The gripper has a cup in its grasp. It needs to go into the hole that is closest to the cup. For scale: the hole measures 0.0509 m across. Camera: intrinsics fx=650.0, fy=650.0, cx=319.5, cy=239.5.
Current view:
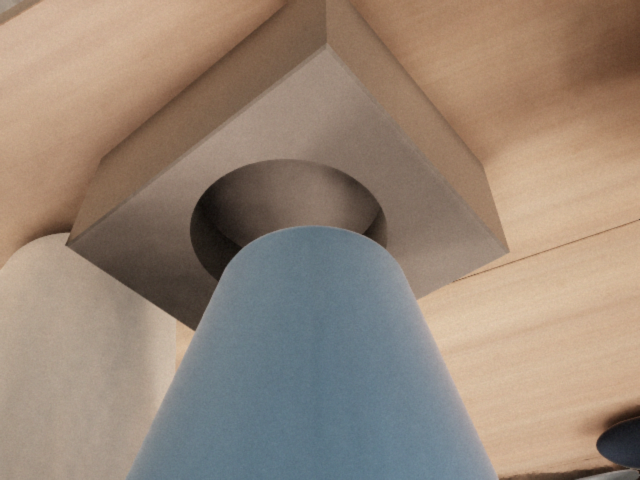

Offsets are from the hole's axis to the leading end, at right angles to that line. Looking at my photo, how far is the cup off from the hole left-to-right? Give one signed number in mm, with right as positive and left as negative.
+6.3 mm
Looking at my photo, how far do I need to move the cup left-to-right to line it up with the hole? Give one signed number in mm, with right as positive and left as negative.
-6.3 mm
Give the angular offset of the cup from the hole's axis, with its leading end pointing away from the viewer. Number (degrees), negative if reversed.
-2.8
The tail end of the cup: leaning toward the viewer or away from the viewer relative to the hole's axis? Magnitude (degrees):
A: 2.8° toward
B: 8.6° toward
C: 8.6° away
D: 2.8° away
D
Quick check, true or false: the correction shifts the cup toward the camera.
False
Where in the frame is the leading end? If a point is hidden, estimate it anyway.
(313, 285)
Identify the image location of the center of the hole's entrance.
(289, 239)
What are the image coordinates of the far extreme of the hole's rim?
(288, 305)
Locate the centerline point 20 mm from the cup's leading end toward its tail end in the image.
(313, 357)
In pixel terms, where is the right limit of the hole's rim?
(387, 242)
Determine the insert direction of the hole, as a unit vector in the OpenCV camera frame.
[0.00, -0.68, 0.73]
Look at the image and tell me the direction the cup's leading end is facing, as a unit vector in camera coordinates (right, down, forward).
[0.00, -0.71, 0.70]
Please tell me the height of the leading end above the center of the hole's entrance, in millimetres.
19.3 mm
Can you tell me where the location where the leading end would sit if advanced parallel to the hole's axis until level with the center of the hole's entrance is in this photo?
(314, 230)
